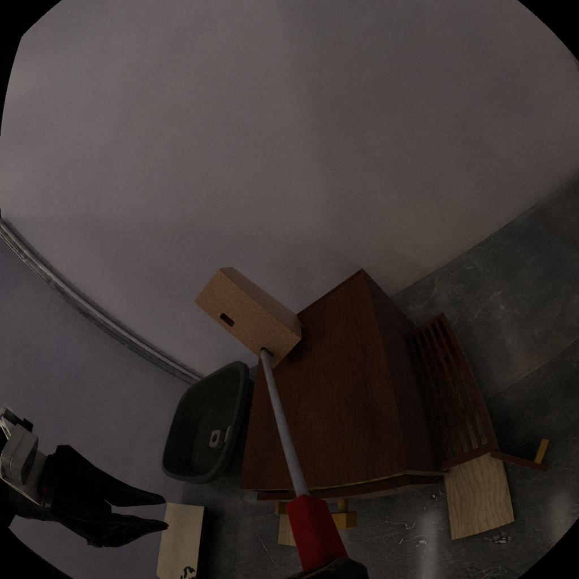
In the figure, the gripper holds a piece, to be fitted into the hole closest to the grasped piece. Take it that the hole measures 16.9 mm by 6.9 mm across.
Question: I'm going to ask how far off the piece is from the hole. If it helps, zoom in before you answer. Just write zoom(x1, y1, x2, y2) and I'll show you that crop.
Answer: zoom(210, 310, 310, 410)
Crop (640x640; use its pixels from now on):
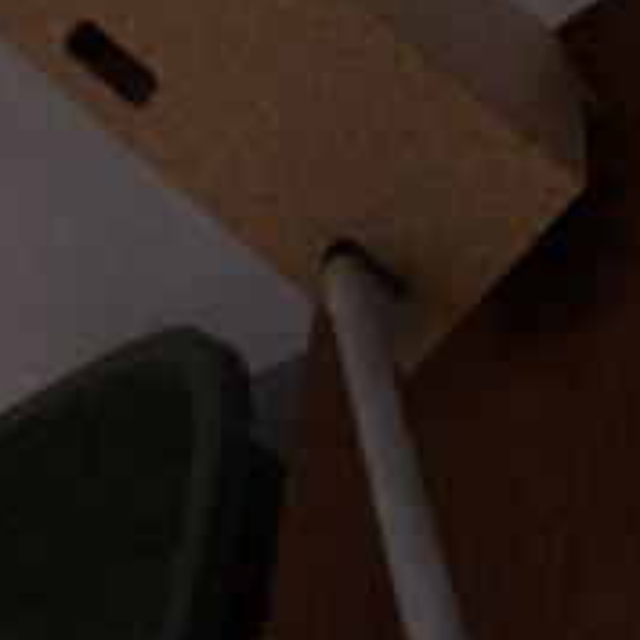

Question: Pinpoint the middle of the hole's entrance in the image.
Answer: (369, 278)

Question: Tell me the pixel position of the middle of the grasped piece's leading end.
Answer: (365, 290)

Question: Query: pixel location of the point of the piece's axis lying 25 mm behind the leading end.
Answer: (386, 367)

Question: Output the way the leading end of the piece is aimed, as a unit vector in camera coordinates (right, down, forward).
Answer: [-0.20, -0.22, 0.96]

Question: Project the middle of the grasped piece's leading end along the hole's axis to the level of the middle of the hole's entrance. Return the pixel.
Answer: (369, 278)

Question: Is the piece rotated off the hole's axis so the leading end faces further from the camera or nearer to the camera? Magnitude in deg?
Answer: 1° nearer

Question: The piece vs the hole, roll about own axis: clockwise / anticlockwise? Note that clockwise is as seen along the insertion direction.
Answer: clockwise

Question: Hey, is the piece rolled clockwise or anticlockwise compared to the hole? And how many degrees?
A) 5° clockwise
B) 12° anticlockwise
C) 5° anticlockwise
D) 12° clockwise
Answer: A

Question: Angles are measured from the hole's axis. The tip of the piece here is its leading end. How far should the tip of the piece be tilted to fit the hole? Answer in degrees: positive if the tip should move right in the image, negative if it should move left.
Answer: +14°

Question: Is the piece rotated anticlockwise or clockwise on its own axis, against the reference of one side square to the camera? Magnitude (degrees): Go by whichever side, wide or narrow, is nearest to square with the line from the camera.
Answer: 33° anticlockwise
